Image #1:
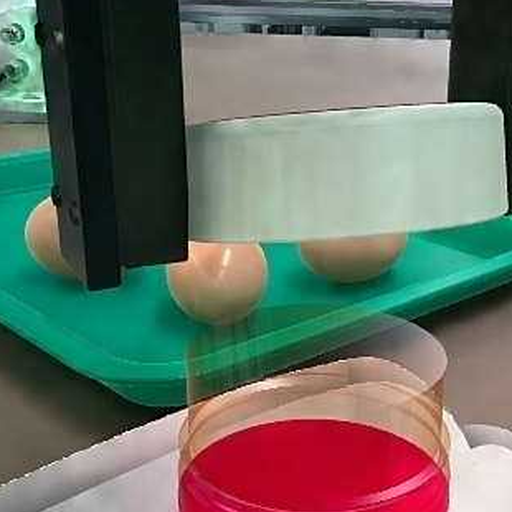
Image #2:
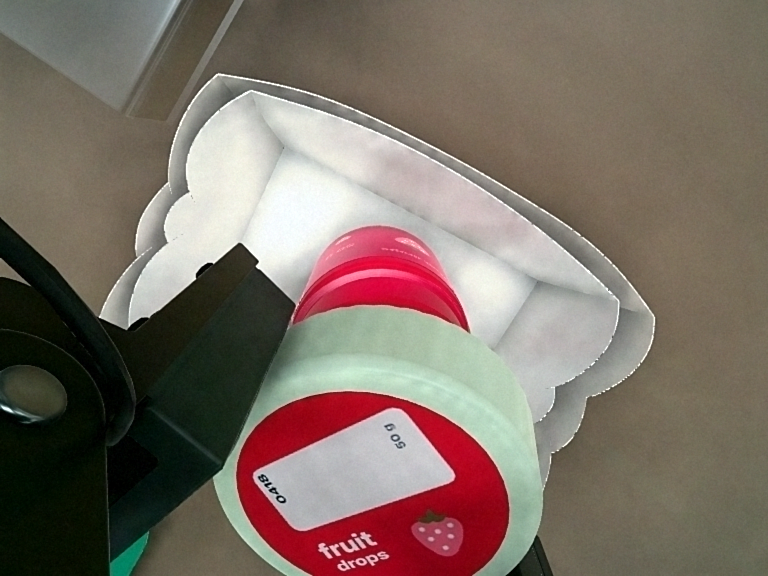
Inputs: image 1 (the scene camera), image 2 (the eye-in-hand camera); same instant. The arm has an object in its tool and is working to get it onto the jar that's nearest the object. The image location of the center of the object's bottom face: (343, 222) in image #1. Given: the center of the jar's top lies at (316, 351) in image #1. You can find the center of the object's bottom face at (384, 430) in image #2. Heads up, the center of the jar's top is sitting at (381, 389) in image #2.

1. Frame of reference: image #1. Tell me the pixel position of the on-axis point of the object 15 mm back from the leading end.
(336, 132)
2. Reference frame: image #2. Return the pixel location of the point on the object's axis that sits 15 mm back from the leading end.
(371, 491)
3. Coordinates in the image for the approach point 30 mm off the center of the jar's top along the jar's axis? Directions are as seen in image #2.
(385, 468)
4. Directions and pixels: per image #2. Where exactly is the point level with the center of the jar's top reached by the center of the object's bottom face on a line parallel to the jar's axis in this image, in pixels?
(381, 372)
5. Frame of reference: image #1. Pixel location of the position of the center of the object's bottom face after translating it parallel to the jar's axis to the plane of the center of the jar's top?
(340, 353)
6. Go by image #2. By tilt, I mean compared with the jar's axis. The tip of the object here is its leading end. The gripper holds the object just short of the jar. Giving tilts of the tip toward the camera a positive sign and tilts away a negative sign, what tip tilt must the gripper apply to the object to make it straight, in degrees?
-8°
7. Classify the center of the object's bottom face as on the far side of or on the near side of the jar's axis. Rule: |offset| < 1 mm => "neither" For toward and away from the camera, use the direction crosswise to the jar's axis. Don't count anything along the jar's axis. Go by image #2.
near side
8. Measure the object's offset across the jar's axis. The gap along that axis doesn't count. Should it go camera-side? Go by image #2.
No.
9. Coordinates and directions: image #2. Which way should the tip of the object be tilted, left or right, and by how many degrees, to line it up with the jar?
Left, 11 degrees
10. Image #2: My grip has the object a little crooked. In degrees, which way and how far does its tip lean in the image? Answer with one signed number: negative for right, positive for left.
-11°
